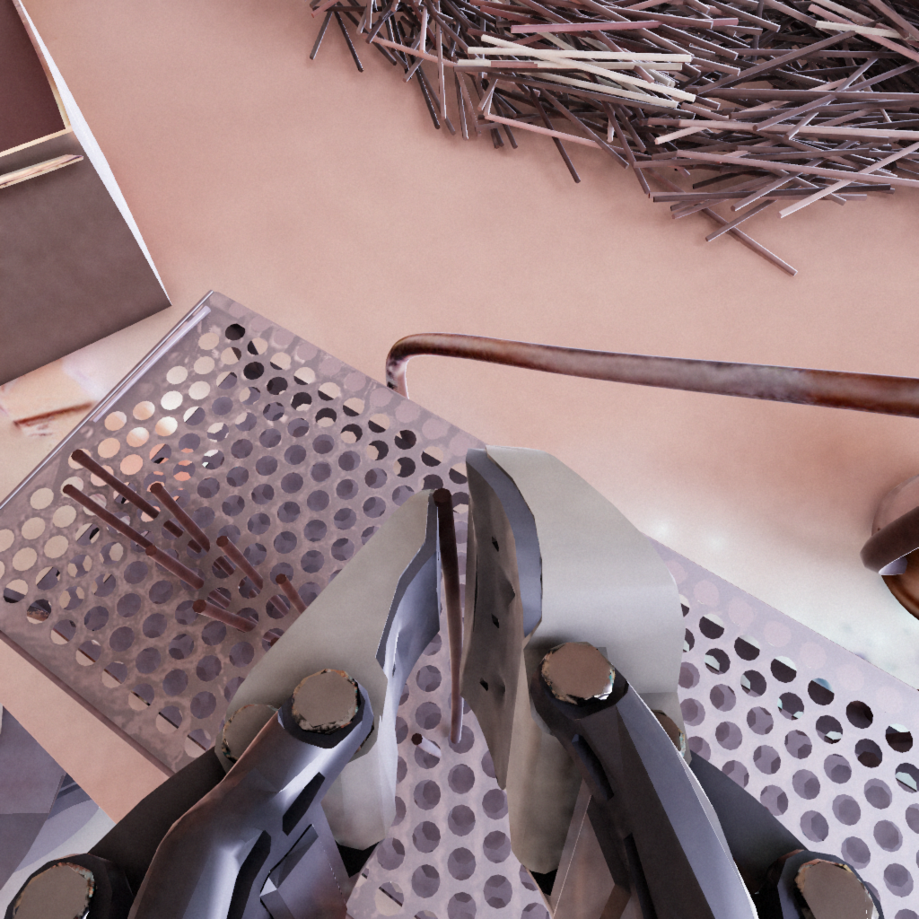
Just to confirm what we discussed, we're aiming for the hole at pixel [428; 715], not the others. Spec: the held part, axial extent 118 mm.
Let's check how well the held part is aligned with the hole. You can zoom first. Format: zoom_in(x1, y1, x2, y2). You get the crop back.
zoom_in(390, 660, 530, 800)
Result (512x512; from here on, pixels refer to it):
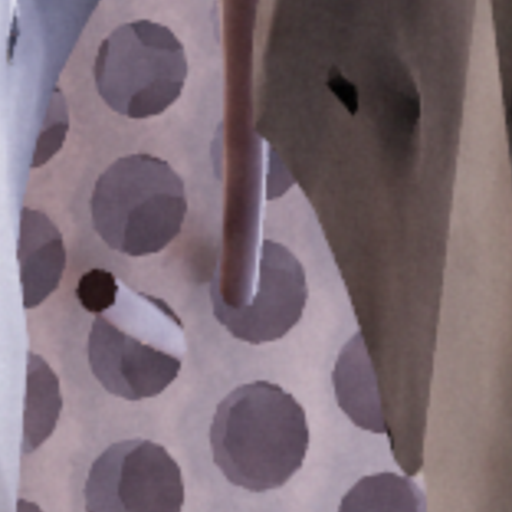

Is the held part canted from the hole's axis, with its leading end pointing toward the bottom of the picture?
Yes

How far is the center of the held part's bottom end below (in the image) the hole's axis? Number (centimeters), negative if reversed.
+0.68

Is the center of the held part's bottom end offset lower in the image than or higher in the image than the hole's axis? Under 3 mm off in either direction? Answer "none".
Lower

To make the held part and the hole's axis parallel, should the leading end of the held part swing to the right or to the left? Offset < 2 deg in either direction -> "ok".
ok

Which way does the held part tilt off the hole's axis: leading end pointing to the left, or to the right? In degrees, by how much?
0 deg

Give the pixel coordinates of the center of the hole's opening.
x=138, y=204

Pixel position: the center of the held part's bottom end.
x=238, y=290

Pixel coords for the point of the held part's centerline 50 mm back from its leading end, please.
x=224, y=31

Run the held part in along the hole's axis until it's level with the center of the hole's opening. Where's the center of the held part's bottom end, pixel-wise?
x=239, y=293

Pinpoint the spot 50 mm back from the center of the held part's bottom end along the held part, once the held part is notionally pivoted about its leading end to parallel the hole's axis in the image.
x=217, y=250
